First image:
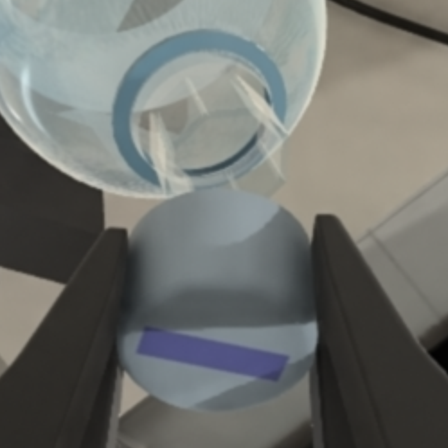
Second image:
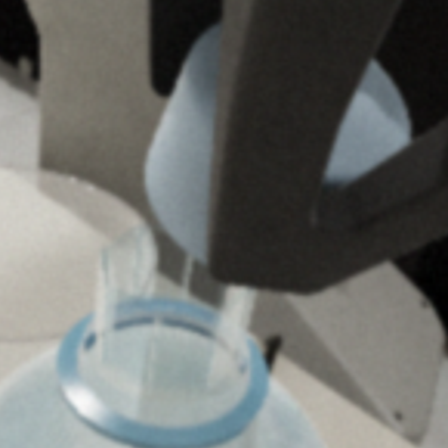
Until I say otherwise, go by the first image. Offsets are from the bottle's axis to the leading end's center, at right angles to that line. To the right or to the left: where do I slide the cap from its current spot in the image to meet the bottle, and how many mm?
To the right, 7.6 mm
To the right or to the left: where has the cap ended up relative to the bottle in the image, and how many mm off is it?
To the left, 7.6 mm
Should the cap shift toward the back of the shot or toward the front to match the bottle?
Toward the front
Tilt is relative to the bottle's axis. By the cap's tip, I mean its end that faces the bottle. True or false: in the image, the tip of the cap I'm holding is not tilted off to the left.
True
